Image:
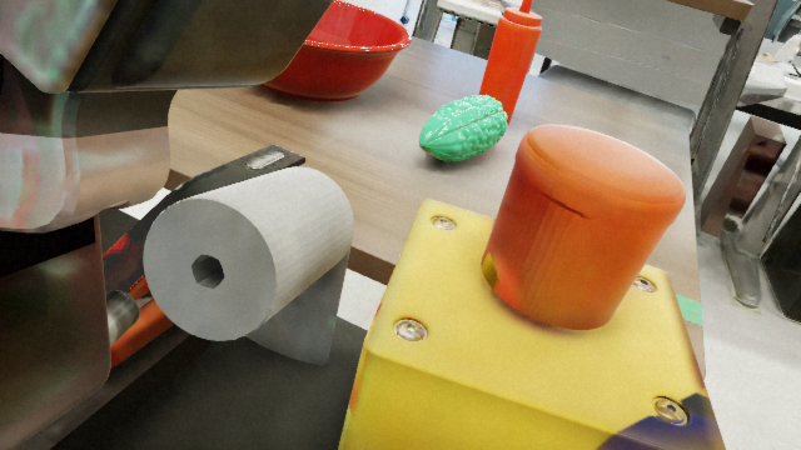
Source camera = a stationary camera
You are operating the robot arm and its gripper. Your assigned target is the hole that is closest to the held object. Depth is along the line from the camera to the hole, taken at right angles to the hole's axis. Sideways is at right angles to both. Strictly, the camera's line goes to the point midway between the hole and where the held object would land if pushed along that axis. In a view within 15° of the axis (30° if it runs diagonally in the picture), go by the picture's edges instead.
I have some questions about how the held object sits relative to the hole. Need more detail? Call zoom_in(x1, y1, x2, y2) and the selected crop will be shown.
zoom_in(50, 180, 300, 430)
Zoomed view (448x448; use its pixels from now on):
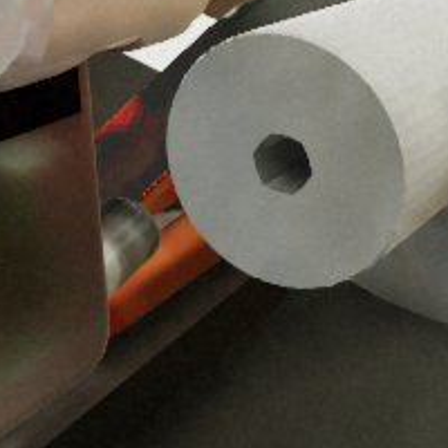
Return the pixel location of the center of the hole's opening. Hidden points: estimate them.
(282, 164)
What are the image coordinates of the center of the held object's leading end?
(132, 224)
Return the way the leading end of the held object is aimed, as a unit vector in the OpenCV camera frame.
[0.23, -0.45, 0.86]
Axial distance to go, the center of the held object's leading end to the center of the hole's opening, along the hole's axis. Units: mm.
30.0 mm
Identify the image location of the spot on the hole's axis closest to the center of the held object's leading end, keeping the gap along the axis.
(106, 258)
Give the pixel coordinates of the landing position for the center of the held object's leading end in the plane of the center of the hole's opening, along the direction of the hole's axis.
(304, 136)
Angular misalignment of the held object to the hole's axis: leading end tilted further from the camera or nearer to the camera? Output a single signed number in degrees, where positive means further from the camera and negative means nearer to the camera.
-7
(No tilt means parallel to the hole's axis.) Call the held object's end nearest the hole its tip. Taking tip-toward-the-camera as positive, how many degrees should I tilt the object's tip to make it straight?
-7 degrees
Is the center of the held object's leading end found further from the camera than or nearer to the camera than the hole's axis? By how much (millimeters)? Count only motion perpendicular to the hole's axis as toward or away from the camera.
Nearer, 4.6 mm
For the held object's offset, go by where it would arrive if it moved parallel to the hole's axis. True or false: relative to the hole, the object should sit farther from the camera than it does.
True
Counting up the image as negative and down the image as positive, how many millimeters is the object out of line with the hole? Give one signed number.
-1.7 mm
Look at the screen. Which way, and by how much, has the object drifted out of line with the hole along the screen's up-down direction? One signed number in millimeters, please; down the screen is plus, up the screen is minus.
-1.7 mm
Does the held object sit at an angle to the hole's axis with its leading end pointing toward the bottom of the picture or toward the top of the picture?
Up
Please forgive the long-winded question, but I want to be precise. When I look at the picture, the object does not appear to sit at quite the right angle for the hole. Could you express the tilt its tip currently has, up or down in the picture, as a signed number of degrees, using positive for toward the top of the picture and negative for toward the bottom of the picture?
+12°
